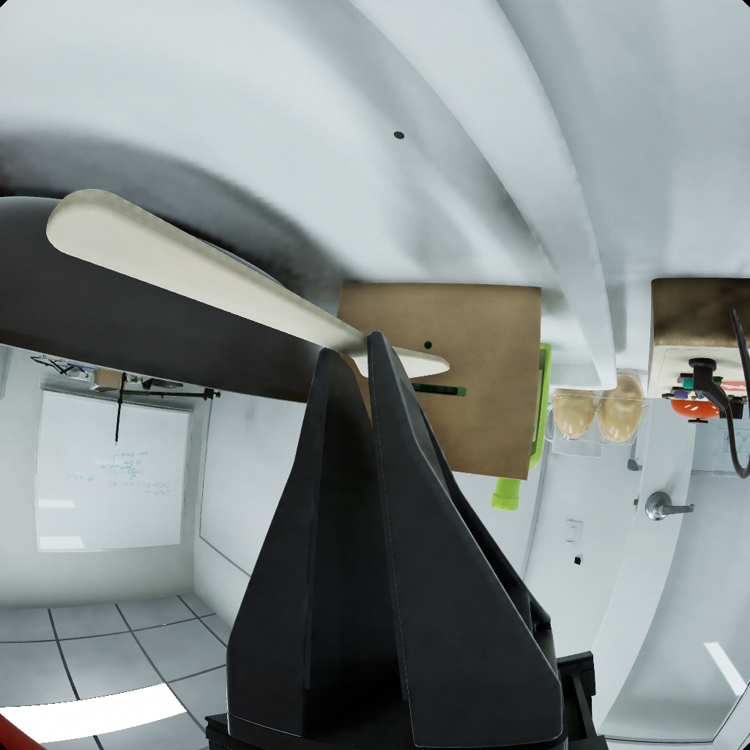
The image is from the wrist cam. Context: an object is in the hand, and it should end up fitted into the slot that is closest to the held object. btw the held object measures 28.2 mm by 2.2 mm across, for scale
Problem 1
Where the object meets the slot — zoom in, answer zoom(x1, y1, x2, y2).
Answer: zoom(270, 260, 500, 490)
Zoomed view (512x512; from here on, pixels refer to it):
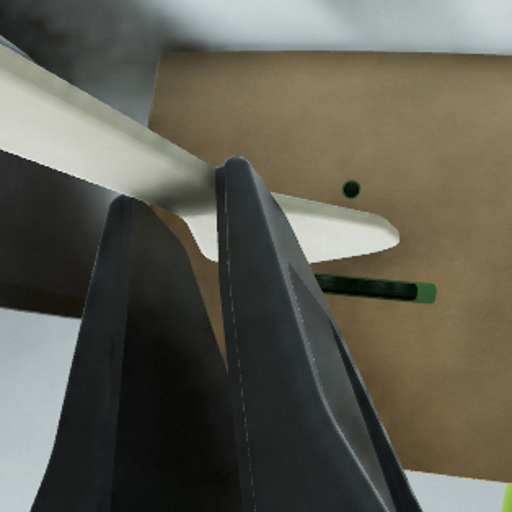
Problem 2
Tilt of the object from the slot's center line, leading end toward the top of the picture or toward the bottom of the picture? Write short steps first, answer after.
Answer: Leading end at [327, 254]
50 mm back along its center line: [226, 207]
If it were straight, that would be at [224, 195]
The difference has a component of 11.6 px toward the bottom of the picture
At about 8.41 px/mm, that's 11.6 / 8.41 = 1.4 mm
Its tail end leans asin(1.4 / 50) = 2° that way, so its leading end points toward the top of the picture
Answer: Up
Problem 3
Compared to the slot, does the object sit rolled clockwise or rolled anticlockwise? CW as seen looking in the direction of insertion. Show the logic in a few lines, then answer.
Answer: Across its leading end, its midline runs from [326, 248] to [328, 260]
Matched to the slot, that would run from [327, 248] to [326, 260]
So it's rolled about 13° anticlockwise
Answer: Anticlockwise
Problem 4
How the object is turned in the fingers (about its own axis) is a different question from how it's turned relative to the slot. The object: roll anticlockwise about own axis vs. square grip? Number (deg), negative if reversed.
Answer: -7
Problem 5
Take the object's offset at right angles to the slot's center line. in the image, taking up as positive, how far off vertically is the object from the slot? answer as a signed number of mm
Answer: +4.2 mm
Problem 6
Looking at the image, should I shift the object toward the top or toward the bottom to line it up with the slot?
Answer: Shift it toward the bottom of the image.
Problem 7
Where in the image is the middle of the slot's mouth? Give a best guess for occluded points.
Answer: [341, 285]
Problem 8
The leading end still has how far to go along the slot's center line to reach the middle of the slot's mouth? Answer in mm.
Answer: Hard to tell when looking along the axis: about 4 to 20 mm. A side view would settle it.
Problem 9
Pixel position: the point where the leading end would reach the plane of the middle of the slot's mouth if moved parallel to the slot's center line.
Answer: [342, 263]
